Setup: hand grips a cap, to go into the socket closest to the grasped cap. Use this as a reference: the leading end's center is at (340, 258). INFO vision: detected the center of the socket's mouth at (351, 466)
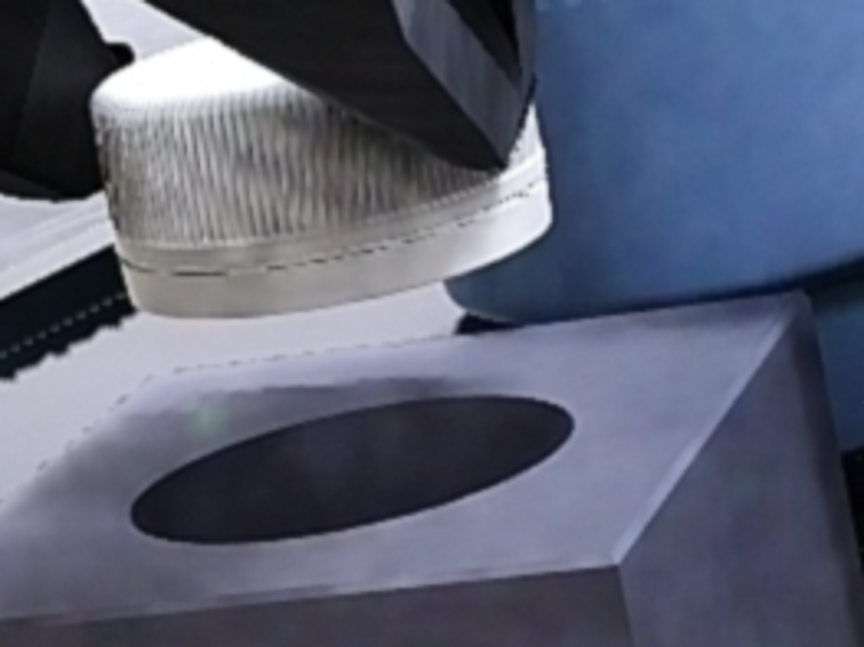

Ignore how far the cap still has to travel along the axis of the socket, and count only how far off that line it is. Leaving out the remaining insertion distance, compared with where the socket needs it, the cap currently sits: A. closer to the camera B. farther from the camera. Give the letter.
B
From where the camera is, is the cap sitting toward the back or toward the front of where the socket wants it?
back
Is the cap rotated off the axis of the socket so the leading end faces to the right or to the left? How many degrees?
1° left
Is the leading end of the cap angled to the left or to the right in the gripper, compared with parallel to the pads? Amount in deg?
0°
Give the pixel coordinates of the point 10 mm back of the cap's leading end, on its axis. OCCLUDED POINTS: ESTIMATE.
(313, 119)
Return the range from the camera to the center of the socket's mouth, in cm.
26.8 cm
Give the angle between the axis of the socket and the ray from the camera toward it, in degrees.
75
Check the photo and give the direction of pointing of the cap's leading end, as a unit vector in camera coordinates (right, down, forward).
[0.19, 0.96, 0.21]
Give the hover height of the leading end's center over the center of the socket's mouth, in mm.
14
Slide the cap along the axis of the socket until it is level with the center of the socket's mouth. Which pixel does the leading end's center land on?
(381, 446)
